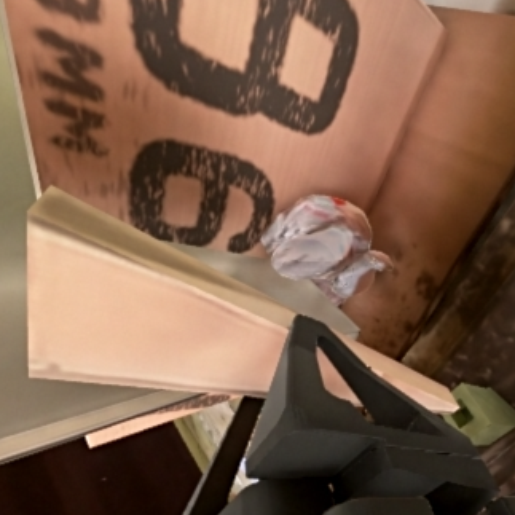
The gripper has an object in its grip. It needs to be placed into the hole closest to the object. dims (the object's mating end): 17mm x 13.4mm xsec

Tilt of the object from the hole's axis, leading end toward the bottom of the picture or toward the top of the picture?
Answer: Down

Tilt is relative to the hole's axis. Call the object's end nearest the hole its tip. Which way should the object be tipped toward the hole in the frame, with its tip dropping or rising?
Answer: rising

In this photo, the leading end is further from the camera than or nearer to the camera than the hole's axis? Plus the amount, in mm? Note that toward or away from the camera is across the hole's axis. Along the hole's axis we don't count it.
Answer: Nearer, 0.7 mm

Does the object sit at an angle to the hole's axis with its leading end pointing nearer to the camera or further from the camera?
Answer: Nearer

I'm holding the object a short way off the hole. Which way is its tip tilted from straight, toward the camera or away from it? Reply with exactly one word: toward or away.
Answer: toward

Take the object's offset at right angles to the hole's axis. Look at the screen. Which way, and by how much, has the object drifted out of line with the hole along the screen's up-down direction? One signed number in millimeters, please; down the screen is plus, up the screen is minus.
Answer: -7.8 mm

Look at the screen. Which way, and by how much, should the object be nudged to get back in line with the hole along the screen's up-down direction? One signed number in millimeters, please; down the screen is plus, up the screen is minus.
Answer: +7.8 mm
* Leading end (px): x=449, y=401
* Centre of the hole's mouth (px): x=459, y=413
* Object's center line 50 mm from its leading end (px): x=401, y=388
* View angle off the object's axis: 34°
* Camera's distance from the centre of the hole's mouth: 25.1 cm
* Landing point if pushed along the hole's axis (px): x=461, y=402
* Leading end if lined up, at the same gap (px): x=447, y=412
